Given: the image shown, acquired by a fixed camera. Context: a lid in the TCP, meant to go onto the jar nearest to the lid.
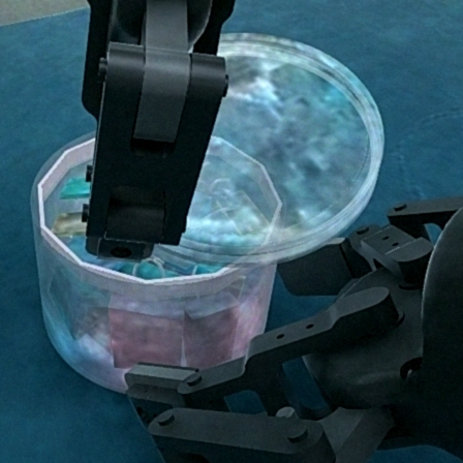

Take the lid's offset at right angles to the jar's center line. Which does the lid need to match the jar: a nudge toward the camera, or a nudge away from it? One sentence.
It needs a nudge toward the camera.

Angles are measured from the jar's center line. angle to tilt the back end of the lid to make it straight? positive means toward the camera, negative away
-14°

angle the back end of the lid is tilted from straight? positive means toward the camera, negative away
+14°

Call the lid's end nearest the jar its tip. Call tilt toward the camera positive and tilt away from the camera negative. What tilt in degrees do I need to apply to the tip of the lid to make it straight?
+14°

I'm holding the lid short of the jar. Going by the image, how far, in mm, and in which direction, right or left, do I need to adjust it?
27.7 mm, left

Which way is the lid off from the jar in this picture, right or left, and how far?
Right, 27.7 mm

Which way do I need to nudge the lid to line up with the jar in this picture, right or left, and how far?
Left, 27.7 mm

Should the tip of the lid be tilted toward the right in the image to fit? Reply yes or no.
no

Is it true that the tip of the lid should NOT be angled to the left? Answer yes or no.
no
